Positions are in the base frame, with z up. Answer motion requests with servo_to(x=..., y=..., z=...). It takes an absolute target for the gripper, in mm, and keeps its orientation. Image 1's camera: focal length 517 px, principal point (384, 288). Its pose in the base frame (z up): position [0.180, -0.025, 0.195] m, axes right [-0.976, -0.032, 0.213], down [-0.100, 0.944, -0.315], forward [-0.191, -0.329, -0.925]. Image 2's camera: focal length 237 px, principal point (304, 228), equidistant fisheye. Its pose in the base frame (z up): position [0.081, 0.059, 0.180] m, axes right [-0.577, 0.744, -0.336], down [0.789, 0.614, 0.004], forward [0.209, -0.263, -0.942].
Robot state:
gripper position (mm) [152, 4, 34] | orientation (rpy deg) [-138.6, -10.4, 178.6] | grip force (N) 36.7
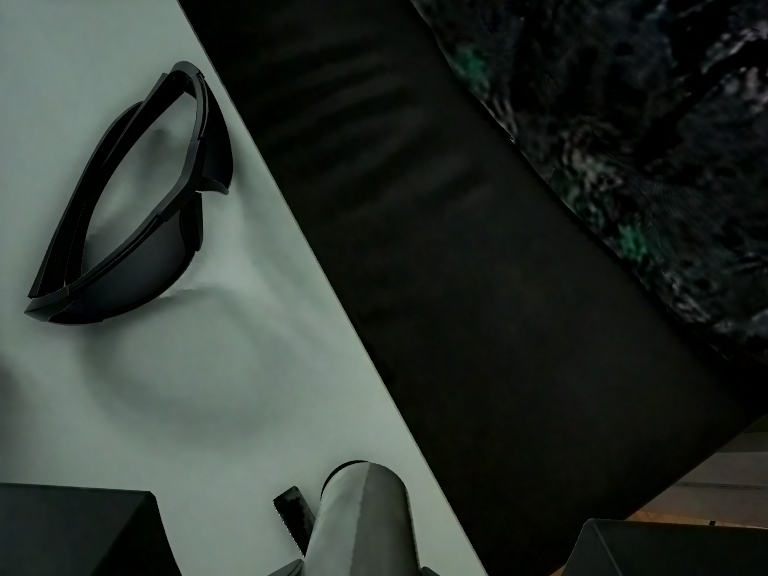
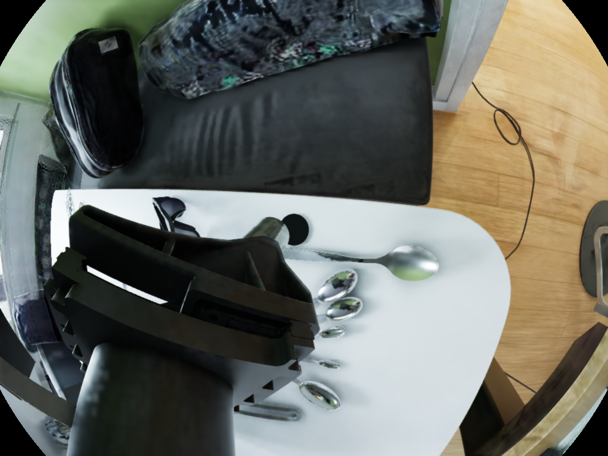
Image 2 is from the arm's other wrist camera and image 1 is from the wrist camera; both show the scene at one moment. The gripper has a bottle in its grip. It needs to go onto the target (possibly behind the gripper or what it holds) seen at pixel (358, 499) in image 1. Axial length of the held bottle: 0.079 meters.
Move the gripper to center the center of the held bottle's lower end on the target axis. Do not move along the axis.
servo_to(x=147, y=4, z=34)
